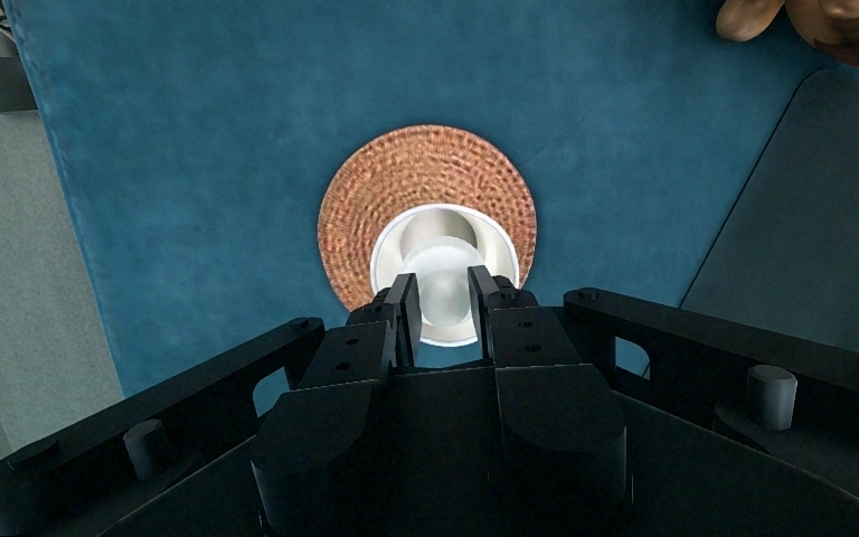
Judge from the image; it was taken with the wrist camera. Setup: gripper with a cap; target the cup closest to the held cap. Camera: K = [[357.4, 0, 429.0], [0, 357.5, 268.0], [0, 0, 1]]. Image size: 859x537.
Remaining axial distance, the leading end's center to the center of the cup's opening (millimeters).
11.5 mm
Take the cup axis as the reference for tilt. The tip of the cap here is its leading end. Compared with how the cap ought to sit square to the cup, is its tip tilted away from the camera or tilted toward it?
Toward it
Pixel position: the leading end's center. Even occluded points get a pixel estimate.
[443, 276]
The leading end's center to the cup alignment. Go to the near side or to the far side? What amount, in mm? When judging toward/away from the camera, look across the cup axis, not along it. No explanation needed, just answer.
4.6 mm to the far side
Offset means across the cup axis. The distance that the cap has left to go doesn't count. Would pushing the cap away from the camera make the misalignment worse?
No
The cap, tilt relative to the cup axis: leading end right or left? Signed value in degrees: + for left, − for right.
-4
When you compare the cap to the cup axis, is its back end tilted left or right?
Left
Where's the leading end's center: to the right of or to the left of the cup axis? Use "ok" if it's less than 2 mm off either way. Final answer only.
ok
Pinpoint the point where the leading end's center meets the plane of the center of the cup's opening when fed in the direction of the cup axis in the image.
[441, 270]
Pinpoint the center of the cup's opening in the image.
[444, 279]
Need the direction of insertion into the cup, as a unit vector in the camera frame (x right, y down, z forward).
[-0.03, -0.25, 0.97]
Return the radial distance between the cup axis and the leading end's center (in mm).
4.6
